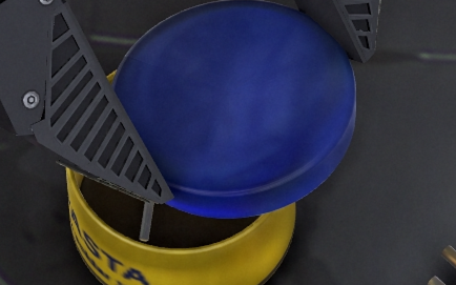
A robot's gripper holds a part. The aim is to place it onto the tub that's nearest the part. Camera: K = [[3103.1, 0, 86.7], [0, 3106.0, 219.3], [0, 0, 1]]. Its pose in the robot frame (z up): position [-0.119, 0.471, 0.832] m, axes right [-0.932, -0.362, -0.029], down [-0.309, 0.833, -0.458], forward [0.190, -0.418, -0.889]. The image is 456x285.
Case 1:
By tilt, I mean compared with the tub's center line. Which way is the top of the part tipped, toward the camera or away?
away
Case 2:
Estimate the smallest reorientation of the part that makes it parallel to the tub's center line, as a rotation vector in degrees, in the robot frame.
[-5, -10, 0]
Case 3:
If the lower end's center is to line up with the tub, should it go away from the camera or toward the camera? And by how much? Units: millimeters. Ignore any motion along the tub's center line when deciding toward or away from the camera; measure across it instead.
1.0 mm toward
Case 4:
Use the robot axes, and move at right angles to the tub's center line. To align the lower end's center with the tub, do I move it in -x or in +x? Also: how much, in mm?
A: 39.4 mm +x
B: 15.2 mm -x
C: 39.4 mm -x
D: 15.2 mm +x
D
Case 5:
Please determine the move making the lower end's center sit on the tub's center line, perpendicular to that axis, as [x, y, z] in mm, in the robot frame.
[15.2, 6.5, 0.0]
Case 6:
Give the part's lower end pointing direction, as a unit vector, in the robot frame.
[-0.17, 0.09, -0.98]
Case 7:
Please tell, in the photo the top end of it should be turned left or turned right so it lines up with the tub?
right
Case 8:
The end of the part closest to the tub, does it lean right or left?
It leans right.
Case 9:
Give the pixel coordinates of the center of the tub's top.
(178, 150)
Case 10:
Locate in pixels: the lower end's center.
(236, 123)
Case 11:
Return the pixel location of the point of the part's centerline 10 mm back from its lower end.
(232, 102)
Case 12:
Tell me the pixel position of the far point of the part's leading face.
(239, 30)
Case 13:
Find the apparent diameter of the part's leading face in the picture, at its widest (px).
239
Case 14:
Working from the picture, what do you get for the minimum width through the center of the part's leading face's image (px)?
188
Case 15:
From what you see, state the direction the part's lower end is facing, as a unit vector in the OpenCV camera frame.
[0.16, 0.58, 0.80]
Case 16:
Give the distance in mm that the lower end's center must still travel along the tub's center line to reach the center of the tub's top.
14.8 mm
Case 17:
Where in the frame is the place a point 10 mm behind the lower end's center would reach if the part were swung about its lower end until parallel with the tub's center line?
(237, 106)
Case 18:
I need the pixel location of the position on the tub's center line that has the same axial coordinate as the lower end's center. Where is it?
(178, 126)
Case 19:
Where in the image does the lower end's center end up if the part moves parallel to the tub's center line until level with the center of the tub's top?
(235, 148)
